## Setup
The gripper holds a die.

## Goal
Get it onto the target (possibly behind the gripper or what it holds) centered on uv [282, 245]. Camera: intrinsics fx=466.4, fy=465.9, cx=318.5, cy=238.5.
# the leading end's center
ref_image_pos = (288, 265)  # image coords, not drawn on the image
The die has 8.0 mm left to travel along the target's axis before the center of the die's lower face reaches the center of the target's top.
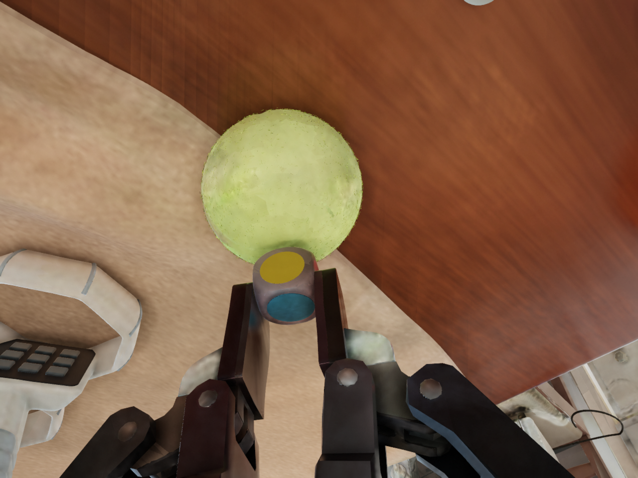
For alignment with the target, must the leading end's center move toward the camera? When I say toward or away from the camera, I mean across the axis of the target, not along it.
Yes
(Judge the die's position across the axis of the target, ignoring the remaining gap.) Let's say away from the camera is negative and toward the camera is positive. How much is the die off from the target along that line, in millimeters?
-2.5 mm
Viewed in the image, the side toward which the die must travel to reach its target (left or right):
Left
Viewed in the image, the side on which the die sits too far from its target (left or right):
Right
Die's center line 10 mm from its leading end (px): (289, 287)
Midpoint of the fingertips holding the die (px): (291, 295)
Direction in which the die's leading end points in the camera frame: [-0.06, -0.67, 0.74]
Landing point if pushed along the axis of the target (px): (288, 249)
